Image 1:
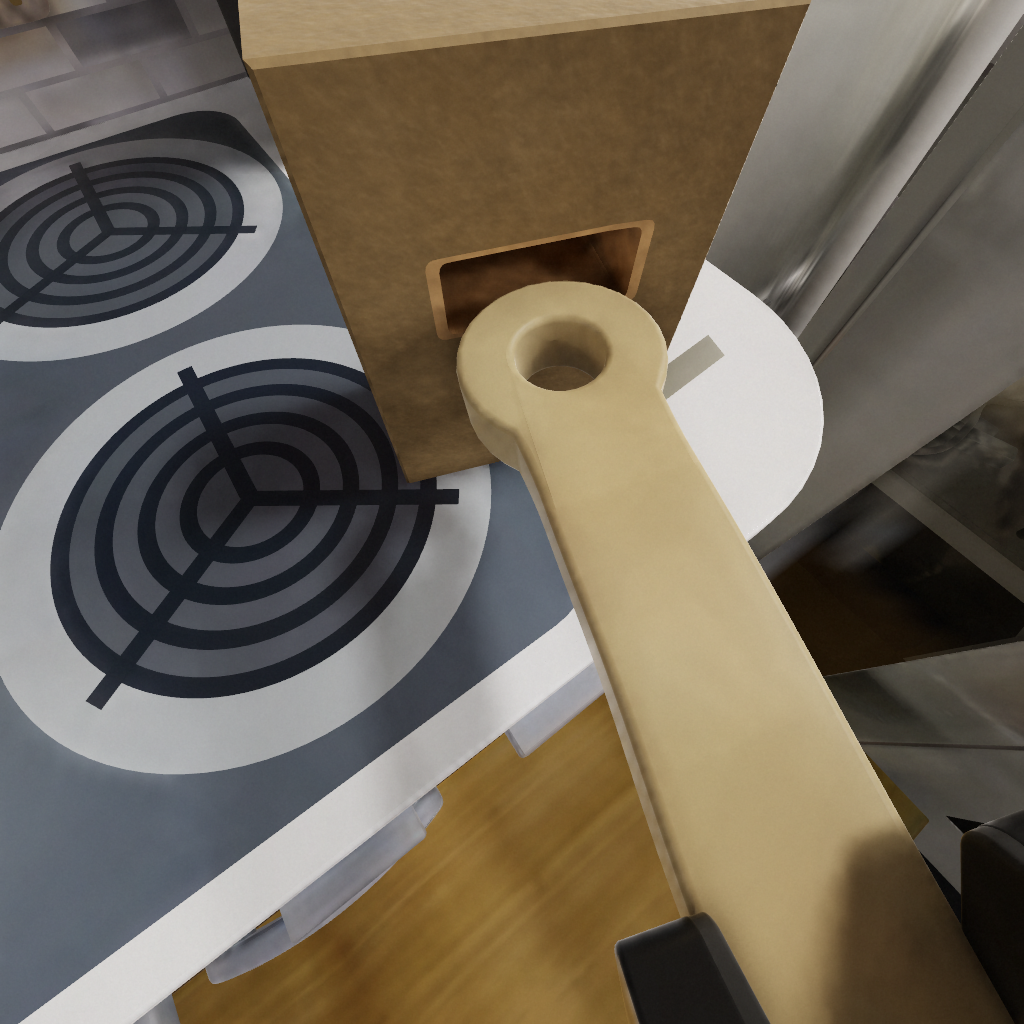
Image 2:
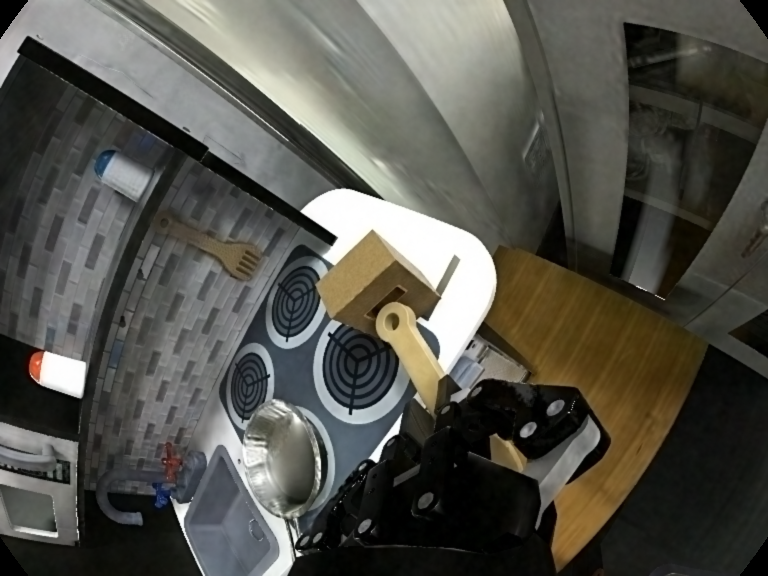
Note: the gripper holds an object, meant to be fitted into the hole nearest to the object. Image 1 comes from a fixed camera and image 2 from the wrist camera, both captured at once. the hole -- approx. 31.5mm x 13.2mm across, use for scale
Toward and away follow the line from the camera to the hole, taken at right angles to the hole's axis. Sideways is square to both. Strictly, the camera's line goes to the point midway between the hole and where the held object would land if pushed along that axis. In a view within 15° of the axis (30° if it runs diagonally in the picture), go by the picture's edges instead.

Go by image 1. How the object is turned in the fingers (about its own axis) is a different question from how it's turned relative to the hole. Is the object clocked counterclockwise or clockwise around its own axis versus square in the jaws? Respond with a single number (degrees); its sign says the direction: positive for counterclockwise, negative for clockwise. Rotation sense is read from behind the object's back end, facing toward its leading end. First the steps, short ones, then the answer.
Across its leading end, its midline runs from (491, 320) to (565, 300)
Square in the fingers, that would run from (491, 318) to (565, 302)
So it's rolled about 4° counterclockwise
Final answer: +4
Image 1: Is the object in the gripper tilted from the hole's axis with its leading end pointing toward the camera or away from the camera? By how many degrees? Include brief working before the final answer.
Leading end at (528, 310)
50 mm back along its center line: (658, 603)
If it were straight, that would be at (657, 605)
The difference has a component of 1.7 px toward the camera
At about 1.43 px/mm, that's 1.7 / 1.43 = 1.2 mm
Its back end leans asin(1.2 / 50) = 1° that way, so its leading end points away from the camera
Final answer: 1° away
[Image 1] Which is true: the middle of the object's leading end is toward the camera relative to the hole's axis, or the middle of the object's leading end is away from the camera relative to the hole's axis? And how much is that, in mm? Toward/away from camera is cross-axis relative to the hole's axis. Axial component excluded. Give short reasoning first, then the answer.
Image 1: leading end at (528, 310), hole at (541, 283)
Image 2: leading end at (386, 308), hole at (385, 303)
Let g be the gap along the axis, d the offset away from image 1's camera, and s the offset to the right in image 1
s ≈ -3.5 mm
In image 1 it looks 2.5 mm out along the axis: 0.67 g + 0.74 d + 0.02 s = 2.5
In image 2 it looks -1.7 mm across the axis (right is positive): 0.64 d + 0.77 s = -1.7
Solving: g = 2.1 mm, d = 1.6 mm
Final answer: 1.6 mm away
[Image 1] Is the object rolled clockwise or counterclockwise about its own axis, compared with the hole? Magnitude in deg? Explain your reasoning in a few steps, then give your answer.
Across its leading end, its midline runs from (491, 320) to (565, 300)
Matched to the hole, that would run from (491, 317) to (565, 303)
So it's rolled about 6° counterclockwise
Final answer: 6° counterclockwise
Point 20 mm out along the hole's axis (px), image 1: (585, 377)
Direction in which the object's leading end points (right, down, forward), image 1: [-0.27, -0.85, 0.44]
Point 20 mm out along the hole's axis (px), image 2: (398, 323)
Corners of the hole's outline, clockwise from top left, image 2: (365, 314), (397, 286), (406, 292), (375, 319)
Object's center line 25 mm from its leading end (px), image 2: (401, 334)
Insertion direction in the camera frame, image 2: [-0.44, -0.67, 0.60]
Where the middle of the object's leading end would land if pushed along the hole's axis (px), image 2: (385, 306)
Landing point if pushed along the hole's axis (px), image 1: (525, 301)
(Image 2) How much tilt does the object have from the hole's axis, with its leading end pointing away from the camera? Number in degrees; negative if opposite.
+1
